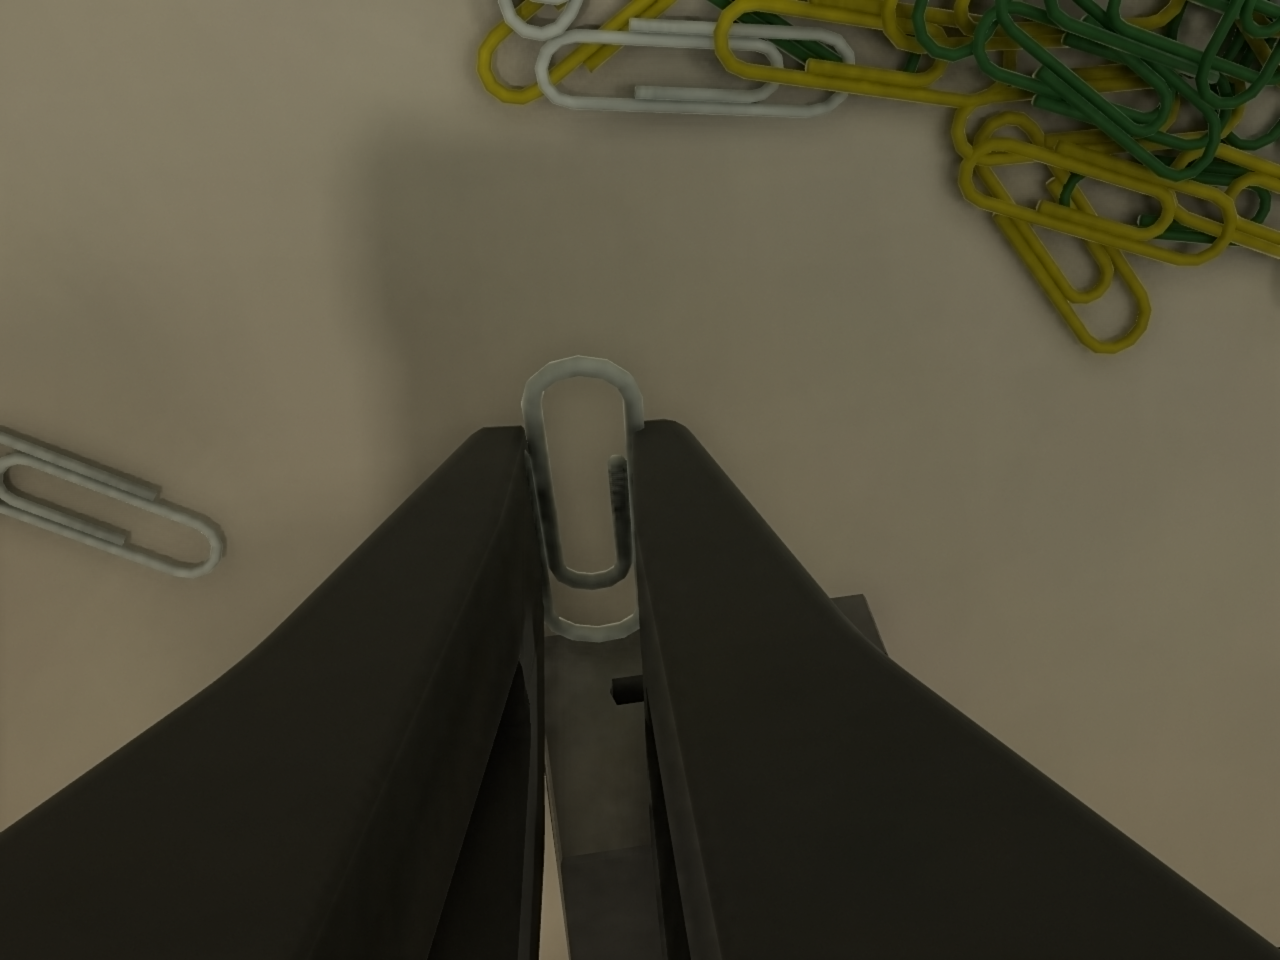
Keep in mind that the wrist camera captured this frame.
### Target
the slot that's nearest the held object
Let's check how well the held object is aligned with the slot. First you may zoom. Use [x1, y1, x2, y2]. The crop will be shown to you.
[260, 180, 810, 730]
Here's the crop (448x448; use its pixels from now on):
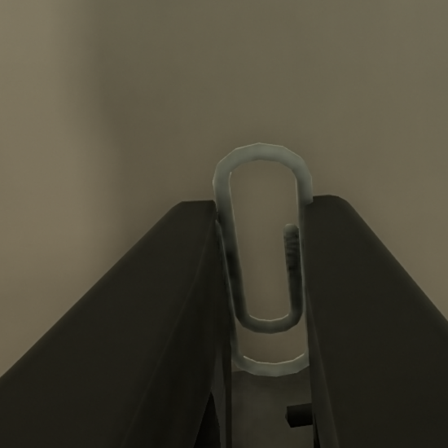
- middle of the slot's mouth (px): [336, 410]
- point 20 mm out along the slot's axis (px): [335, 252]
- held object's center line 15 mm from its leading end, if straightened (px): [268, 248]
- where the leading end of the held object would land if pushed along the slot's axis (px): [278, 416]
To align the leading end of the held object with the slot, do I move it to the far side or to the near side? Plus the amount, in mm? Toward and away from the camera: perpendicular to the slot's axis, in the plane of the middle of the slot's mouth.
0.5 mm to the far side
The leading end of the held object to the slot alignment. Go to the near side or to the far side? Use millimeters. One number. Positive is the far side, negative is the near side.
0.5
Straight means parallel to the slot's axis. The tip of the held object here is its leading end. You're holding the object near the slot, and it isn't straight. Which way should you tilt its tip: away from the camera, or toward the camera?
toward
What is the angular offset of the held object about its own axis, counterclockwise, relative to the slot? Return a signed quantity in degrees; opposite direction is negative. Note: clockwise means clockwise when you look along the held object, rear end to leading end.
-7
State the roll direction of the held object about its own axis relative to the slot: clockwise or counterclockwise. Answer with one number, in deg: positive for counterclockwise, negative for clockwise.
-7
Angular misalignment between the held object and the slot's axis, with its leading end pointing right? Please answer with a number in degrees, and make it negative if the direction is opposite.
1
